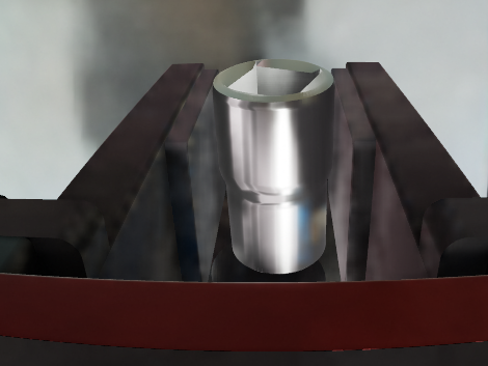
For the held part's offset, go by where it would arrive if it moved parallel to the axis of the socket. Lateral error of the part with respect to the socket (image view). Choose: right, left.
Right
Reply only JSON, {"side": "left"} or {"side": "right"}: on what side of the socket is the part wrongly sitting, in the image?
{"side": "right"}
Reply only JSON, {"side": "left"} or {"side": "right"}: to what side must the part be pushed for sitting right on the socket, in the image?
{"side": "left"}
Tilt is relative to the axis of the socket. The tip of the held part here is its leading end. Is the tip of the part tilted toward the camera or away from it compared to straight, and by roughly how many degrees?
Toward the camera, 3°
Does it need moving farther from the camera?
No.
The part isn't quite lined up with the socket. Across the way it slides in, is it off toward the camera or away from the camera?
away
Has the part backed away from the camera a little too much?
Yes
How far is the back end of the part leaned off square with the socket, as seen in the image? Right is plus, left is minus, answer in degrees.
-8°
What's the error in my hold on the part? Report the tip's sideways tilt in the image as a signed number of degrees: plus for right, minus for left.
8°
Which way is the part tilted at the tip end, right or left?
Right
